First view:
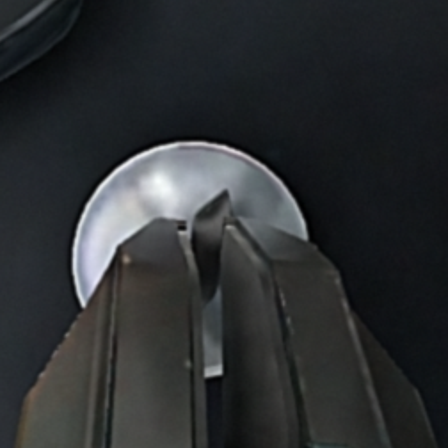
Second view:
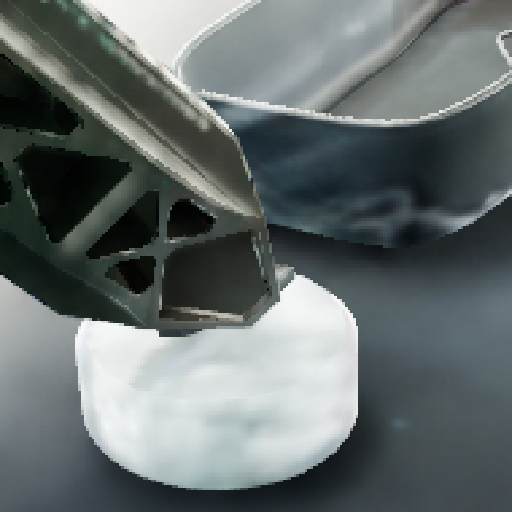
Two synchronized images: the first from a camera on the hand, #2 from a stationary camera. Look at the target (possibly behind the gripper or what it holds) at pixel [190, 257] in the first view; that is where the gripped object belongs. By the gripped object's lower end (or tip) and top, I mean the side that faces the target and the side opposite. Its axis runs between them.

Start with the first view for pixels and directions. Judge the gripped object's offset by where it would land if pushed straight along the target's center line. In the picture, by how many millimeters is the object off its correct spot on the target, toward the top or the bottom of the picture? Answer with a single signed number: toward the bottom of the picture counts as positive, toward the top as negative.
-0.6 mm

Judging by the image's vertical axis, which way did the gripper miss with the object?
Up

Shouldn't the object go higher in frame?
No

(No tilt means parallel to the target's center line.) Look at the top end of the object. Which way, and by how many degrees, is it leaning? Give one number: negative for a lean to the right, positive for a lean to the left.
-5°

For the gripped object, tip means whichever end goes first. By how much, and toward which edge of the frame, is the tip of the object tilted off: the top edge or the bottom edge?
20° toward the top edge

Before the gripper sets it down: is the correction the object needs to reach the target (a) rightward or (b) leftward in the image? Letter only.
b
